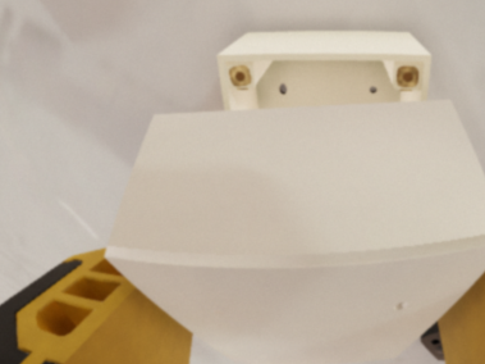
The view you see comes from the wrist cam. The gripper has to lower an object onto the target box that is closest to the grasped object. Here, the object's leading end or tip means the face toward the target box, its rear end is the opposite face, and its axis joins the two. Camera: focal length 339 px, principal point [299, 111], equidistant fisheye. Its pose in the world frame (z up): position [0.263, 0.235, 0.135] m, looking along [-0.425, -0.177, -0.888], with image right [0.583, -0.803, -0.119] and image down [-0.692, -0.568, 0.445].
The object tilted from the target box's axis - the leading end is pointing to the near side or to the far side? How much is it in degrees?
near side, 13°
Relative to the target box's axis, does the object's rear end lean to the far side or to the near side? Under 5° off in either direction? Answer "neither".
far side
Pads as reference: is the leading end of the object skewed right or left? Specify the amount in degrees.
0°
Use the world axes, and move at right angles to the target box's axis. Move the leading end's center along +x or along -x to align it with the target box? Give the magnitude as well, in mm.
+x, 2 mm
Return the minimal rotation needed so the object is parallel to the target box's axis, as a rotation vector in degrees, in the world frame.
[-13, 6, 0]
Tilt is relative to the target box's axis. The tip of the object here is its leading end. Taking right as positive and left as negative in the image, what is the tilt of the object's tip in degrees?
-8°
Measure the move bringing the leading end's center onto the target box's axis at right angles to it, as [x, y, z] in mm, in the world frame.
[2.1, -2.6, 0.0]
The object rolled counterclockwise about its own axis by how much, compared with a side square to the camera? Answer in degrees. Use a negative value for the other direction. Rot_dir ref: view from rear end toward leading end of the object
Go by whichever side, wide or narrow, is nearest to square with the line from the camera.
1
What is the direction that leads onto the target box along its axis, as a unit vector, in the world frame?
[0.00, 0.00, -1.00]
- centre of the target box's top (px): [324, 194]
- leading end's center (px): [309, 236]
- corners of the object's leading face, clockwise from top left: [154, 114], [450, 99], [385, 286], [242, 292]
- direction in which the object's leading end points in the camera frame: [-0.01, -0.64, 0.77]
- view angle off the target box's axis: 41°
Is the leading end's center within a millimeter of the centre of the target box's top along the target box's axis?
no
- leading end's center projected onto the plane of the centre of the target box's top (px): [315, 194]
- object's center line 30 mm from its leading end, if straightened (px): [299, 314]
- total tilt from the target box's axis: 15°
